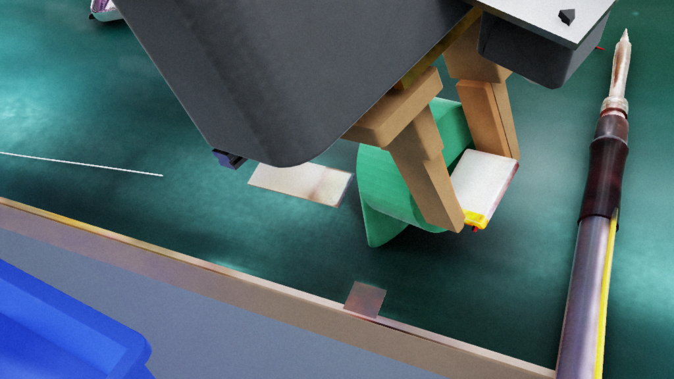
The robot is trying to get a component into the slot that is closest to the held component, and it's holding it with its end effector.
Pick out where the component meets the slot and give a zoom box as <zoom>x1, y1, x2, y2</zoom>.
<zoom>360, 100, 510, 250</zoom>
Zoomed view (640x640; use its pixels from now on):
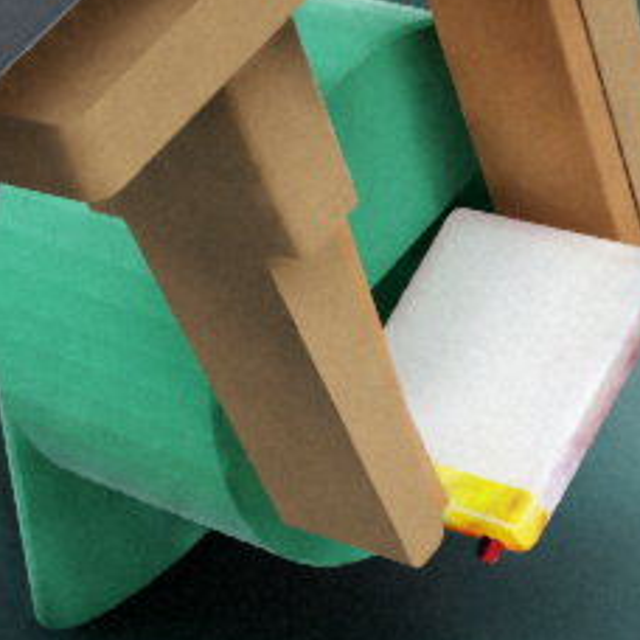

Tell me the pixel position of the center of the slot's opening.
(401, 299)

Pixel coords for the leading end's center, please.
(383, 343)

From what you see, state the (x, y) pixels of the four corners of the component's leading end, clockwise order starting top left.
(449, 200), (466, 225), (315, 488), (296, 465)

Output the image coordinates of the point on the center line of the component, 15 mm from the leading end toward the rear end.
(532, 389)

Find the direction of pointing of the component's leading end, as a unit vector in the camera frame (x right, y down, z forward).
[-0.70, -0.26, 0.67]

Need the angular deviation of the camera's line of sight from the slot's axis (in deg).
56.6

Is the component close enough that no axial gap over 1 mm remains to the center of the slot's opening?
yes

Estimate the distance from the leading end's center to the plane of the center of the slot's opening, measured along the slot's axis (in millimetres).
0.5

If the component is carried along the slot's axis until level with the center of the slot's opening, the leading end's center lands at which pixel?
(378, 341)

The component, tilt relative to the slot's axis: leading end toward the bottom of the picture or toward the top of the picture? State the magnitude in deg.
0.7 deg down

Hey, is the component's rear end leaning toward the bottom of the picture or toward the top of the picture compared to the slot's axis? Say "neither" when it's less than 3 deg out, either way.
neither

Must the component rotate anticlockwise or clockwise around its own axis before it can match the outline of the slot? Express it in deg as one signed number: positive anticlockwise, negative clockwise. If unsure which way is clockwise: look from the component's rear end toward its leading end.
-16.5

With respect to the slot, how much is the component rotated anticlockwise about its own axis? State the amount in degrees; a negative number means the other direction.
16.5

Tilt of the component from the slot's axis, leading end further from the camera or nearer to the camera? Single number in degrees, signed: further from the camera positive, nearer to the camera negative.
-0.8

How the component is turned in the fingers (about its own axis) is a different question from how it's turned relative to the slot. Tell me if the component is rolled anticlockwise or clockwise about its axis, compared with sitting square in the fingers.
anticlockwise

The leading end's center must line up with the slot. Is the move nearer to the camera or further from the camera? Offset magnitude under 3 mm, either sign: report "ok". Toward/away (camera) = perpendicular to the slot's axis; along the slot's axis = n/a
ok
